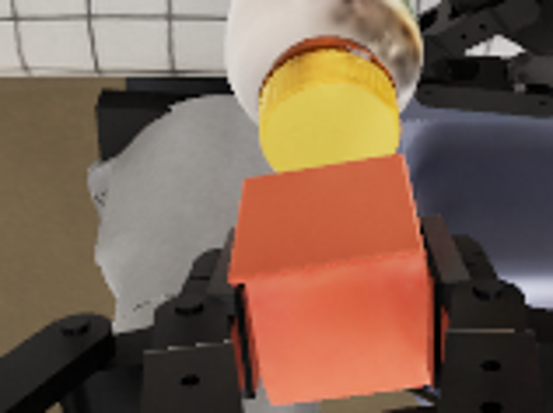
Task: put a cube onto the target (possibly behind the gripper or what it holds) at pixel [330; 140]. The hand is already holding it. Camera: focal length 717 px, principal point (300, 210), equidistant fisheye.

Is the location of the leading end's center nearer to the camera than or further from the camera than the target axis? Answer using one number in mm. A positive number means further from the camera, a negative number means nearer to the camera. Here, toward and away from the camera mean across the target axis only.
-3.5
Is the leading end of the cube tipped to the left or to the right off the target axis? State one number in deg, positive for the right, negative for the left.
+1
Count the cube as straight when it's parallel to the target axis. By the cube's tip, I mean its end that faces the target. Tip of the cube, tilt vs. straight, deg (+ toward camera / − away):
-9°
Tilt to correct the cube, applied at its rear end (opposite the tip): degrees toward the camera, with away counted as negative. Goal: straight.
-9°
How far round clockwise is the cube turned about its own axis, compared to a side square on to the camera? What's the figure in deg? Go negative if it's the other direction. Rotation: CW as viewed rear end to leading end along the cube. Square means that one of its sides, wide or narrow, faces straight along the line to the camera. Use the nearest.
-8
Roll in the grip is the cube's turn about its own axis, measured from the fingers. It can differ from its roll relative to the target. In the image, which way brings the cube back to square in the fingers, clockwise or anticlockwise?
clockwise
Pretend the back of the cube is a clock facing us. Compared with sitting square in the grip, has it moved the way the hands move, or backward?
It has moved backward, 7°.
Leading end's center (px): (335, 229)
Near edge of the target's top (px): (326, 82)
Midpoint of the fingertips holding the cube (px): (338, 273)
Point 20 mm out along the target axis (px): (333, 190)
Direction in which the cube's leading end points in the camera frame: [0.01, -0.56, 0.83]
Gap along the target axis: 37.4 mm
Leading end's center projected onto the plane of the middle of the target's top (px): (329, 130)
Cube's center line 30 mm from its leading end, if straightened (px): (342, 335)
